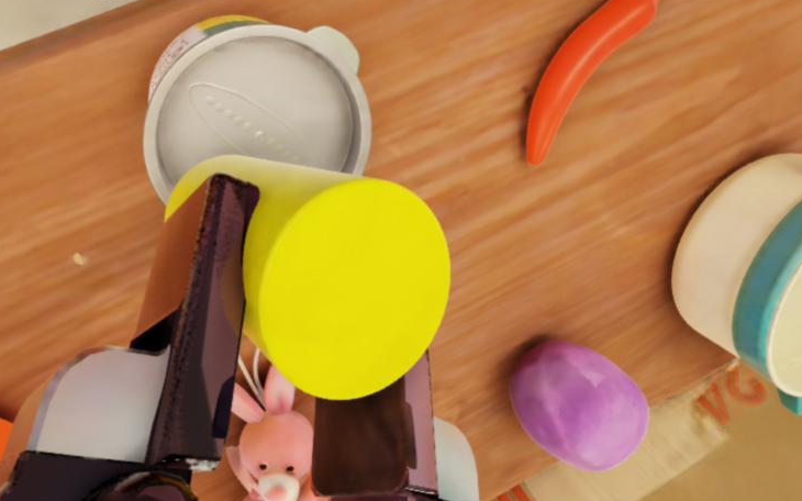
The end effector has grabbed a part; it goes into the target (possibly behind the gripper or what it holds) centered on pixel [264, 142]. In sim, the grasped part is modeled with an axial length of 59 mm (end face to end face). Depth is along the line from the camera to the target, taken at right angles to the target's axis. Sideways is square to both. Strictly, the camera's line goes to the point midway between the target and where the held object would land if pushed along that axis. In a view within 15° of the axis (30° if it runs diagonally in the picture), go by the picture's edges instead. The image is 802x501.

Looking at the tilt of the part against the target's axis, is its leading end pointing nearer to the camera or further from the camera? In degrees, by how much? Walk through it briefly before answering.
Leading end at x=229, y=217
50 mm back along its center line: x=330, y=274
If it were straight, that would be at x=273, y=358
The difference has a component of 38.9 px nearer to the camera
At about 5.49 px/mm, that's 38.9 / 5.49 = 7.1 mm
Its tail end leans asin(7.1 / 50) = 8° that way, so its leading end points further from the camera
Answer: 8° further
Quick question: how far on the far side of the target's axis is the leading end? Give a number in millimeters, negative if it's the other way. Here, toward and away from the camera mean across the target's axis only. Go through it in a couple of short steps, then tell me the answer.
Leading end at x=229, y=217, target at x=264, y=142
Gap along the axis ≈ 28.1 mm
Pushed straight in, it lands at x=216, y=177
Its miss has a component of 10.1 px further from the camera
Scale that way ≈ 3.31 px/mm
Offset = 10.1 / 3.31 = 3.1 mm
Answer: 3.1
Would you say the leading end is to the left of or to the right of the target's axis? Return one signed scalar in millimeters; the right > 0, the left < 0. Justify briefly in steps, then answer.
Leading end at x=229, y=217, target at x=264, y=142
Gap along the axis ≈ 28.1 mm
Pushed straight in, it lands at x=216, y=177
Its miss has a component of 58.5 px to the left
Scale that way ≈ 3.55 px/mm
Offset = 58.5 / 3.55 = 16.5 mm
Answer: -16.5
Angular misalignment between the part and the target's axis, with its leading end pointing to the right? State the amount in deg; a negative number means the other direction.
-15
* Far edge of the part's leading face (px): x=257, y=269
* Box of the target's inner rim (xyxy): [157, 37, 361, 236]
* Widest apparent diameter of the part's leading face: 129 px
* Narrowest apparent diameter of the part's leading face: 119 px
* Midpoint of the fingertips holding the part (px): x=297, y=233
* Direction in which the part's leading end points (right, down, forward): [-0.46, -0.07, 0.89]
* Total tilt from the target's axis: 17°
